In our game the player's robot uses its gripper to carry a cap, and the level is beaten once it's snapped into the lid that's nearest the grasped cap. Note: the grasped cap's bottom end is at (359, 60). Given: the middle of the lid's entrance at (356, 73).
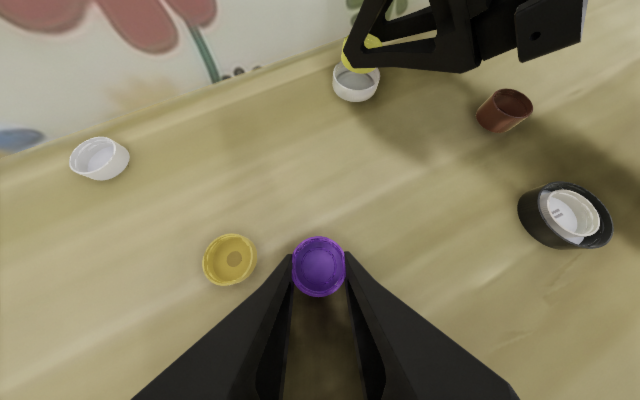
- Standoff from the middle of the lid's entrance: 11.0 mm
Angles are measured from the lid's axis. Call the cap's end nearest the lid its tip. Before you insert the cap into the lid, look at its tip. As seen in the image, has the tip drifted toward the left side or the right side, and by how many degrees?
The left side, 3 degrees
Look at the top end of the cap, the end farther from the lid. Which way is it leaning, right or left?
Right
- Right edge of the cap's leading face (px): (377, 64)
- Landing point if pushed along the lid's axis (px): (356, 73)
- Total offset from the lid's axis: 0.3 mm
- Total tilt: 4 degrees
